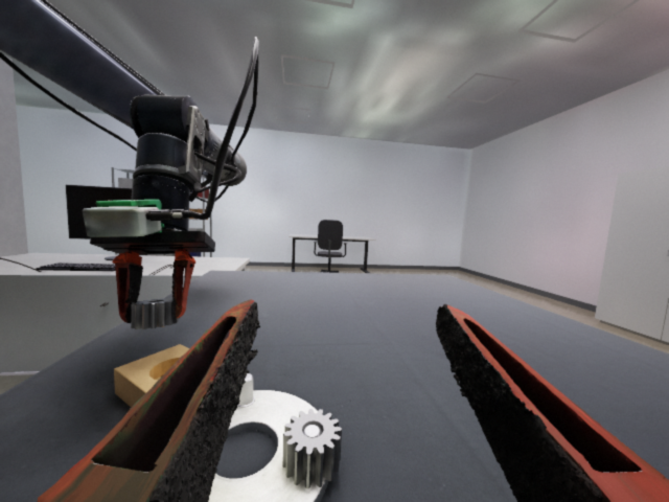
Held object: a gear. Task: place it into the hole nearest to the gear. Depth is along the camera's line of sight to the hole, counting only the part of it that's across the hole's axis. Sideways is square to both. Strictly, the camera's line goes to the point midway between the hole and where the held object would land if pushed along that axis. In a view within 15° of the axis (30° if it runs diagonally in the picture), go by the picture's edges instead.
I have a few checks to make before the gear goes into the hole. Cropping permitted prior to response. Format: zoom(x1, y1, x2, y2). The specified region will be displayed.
zoom(100, 290, 220, 410)
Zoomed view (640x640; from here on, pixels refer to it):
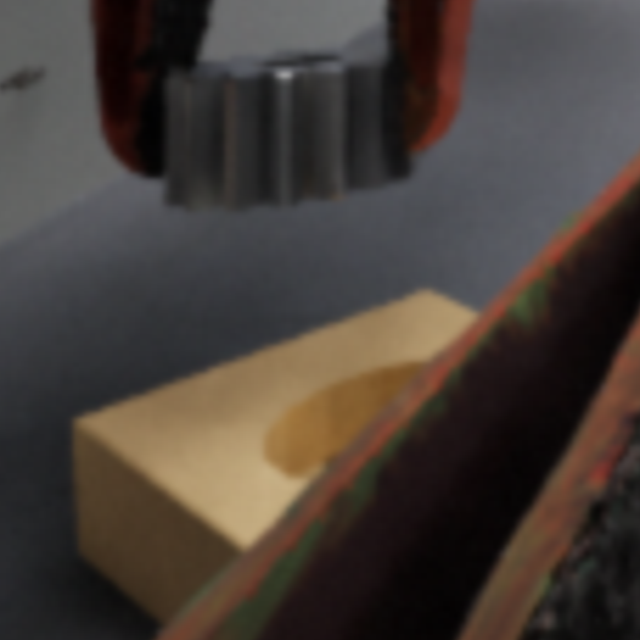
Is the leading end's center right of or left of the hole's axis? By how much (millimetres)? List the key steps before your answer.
Leading end at (296, 185), hole at (398, 415)
Gap along the axis ≈ 38.0 mm
Pushed straight in, it lands at (301, 361)
Its miss has a component of 96.9 px left
Scale that way ≈ 6.1 px/mm
Offset = 96.9 / 6.1 = 15.9 mm
Final answer: 15.9 mm left
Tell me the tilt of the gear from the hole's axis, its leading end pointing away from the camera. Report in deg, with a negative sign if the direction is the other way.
-9
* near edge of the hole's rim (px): (403, 473)
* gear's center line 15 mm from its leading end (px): (296, 111)
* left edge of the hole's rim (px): (261, 446)
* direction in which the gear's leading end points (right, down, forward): [0.02, 1.00, -0.03]
